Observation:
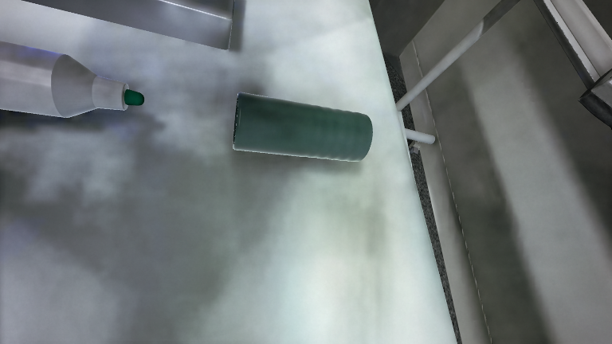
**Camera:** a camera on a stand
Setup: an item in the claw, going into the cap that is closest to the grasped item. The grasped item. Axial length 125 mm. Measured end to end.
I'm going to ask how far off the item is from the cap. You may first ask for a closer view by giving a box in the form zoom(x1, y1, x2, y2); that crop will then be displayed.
zoom(50, 0, 320, 270)
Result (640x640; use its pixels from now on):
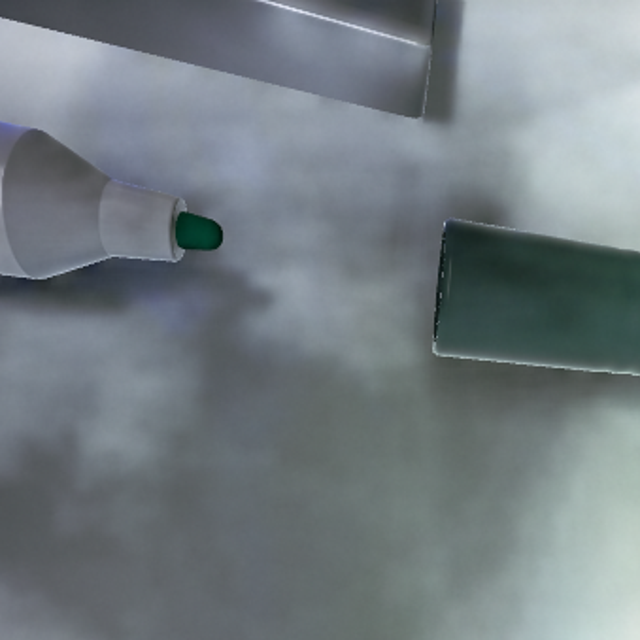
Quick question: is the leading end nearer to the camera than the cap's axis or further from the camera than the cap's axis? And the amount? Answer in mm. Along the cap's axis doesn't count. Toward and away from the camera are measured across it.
Unclear from this view: somewhere between 5.0 mm nearer and 19.0 mm further. I'd look again from closer, or from another side.
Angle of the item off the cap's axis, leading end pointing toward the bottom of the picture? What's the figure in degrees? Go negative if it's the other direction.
+1
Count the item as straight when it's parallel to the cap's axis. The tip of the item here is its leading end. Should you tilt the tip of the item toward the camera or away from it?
toward
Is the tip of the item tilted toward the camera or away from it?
away
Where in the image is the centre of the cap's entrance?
(439, 287)
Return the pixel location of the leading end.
(222, 237)
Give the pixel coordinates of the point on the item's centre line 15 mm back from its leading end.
(54, 208)
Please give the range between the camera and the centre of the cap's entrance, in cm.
8.0 cm
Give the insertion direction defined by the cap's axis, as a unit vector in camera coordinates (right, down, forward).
[0.95, 0.08, 0.32]
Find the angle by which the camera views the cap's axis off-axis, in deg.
88 degrees
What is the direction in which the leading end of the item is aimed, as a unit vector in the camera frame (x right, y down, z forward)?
[0.92, 0.09, 0.39]
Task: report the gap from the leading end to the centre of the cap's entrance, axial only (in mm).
24.0 mm
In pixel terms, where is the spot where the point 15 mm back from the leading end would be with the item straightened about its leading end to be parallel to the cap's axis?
(59, 213)
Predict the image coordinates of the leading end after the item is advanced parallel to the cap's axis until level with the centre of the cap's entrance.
(440, 269)
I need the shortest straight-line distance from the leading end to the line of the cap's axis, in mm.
2.4 mm
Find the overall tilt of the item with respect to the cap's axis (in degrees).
5 degrees
